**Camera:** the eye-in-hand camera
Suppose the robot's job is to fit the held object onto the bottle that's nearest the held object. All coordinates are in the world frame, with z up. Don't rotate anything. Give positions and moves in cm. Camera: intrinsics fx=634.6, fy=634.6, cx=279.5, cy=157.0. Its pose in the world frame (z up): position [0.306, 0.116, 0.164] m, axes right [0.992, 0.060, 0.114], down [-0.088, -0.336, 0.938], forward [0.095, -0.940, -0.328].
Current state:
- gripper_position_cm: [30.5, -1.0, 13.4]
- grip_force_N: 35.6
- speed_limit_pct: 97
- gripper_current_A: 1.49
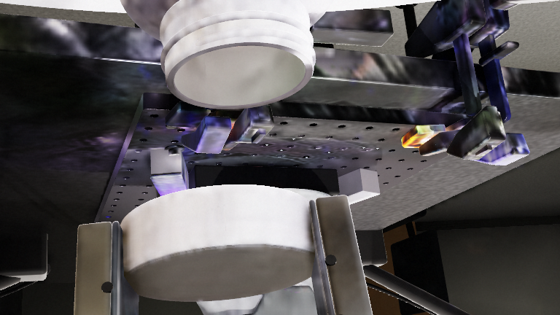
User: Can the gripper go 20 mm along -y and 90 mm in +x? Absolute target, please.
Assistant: [39.5, -3.0, 13.4]
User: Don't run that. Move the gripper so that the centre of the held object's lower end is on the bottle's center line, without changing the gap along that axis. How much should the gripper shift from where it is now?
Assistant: [0.8, -0.8, 0.0]
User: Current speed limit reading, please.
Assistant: 97%
